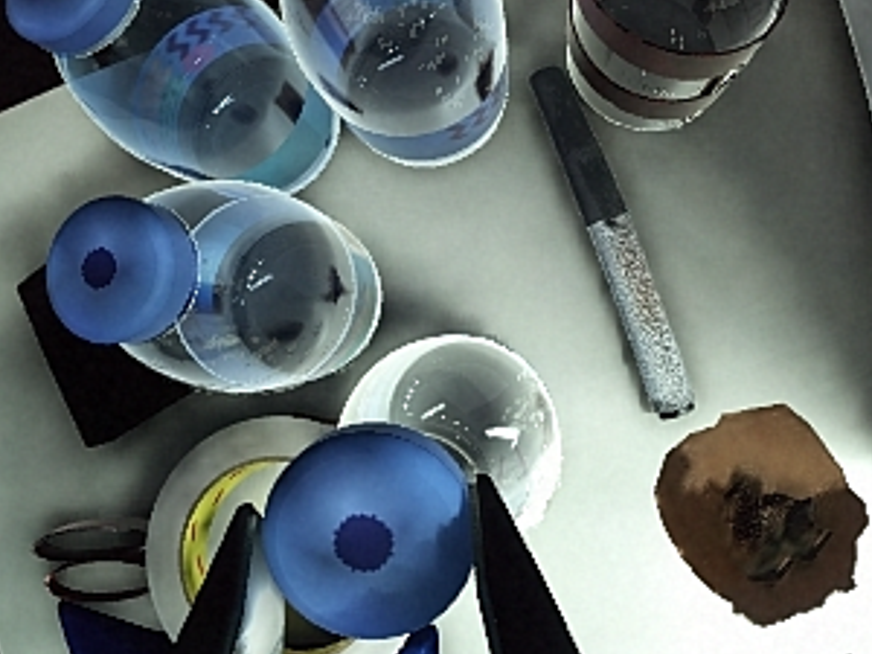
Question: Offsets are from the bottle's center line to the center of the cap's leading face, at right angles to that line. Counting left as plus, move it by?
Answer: -2.1 mm

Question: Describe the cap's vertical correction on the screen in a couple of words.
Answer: Move it down

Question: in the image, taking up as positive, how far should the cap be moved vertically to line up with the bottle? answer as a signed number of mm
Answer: -3.2 mm
